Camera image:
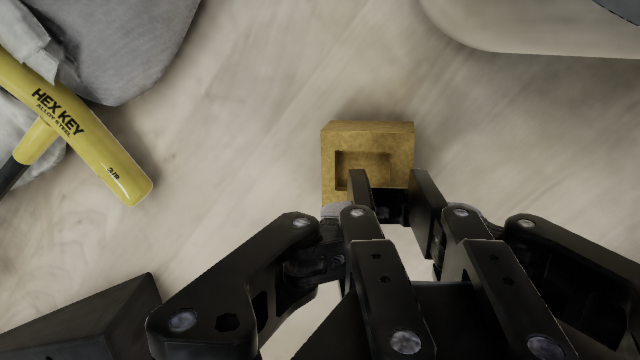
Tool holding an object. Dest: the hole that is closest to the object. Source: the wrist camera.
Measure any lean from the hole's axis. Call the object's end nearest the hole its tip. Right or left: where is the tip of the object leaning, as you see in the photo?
left

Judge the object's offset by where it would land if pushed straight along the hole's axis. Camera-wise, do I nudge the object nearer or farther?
nearer

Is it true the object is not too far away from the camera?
No

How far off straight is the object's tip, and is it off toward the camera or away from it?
14°, away from the camera

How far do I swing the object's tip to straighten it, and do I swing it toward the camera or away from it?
14°, toward the camera

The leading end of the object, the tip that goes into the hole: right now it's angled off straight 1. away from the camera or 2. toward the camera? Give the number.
1

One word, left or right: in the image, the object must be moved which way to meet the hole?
left

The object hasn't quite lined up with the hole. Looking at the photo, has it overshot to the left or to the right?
It has overshot to the right.

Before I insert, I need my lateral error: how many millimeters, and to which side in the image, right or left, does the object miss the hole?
12.5 mm, right
